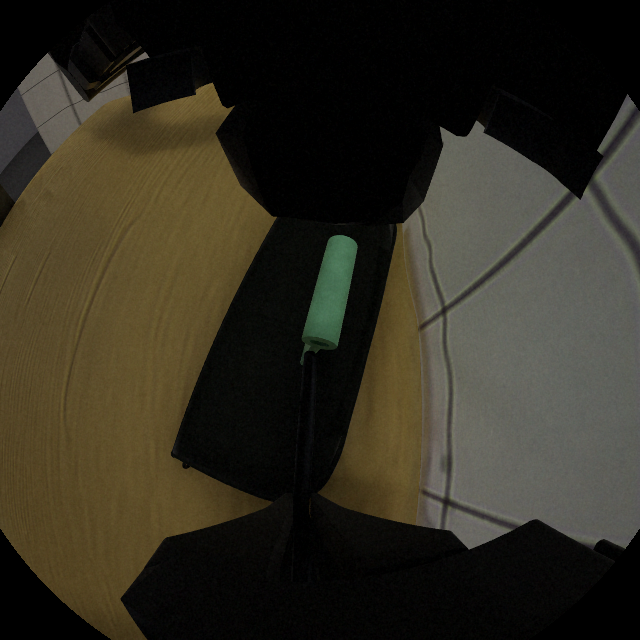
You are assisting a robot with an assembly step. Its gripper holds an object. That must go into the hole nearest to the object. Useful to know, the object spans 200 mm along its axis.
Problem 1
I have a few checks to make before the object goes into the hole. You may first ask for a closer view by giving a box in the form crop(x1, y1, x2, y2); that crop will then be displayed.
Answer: crop(260, 310, 370, 420)
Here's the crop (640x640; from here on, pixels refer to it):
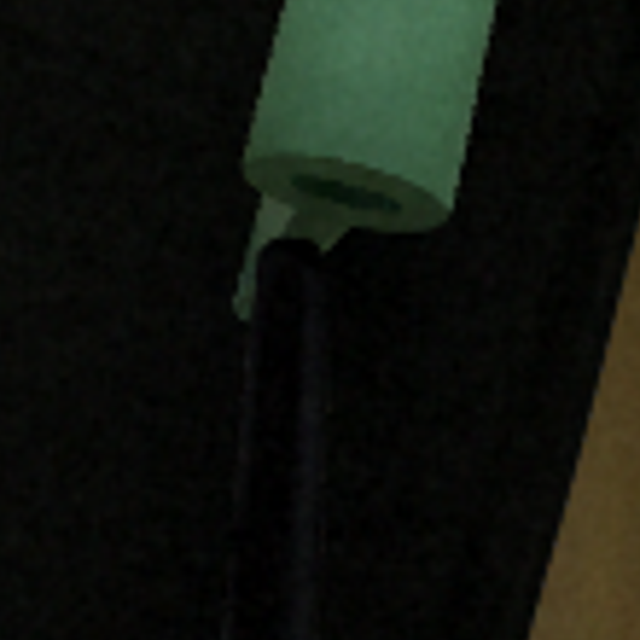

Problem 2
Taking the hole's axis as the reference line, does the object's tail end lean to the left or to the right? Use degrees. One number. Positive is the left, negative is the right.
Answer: -9

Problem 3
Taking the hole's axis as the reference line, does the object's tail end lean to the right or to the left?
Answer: right

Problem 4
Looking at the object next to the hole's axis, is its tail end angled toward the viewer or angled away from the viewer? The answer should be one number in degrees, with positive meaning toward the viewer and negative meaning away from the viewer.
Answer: -16

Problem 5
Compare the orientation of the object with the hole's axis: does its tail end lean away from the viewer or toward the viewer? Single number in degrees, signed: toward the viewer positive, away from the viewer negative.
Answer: -16

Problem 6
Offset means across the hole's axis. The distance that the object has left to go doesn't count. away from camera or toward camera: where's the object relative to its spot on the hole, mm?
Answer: away from camera, 2 mm

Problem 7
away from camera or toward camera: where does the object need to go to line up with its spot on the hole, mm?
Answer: toward camera, 2 mm

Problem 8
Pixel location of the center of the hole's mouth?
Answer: [345, 194]

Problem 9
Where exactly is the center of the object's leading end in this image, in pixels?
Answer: [293, 236]

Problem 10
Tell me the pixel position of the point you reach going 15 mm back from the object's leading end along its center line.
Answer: [276, 469]

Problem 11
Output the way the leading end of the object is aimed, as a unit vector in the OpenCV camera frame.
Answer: [0.07, -0.99, 0.10]

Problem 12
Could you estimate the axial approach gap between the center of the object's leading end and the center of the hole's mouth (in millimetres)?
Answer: 3

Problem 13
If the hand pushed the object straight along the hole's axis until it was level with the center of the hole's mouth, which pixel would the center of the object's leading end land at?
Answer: [304, 195]

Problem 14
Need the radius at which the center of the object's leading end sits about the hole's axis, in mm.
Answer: 3
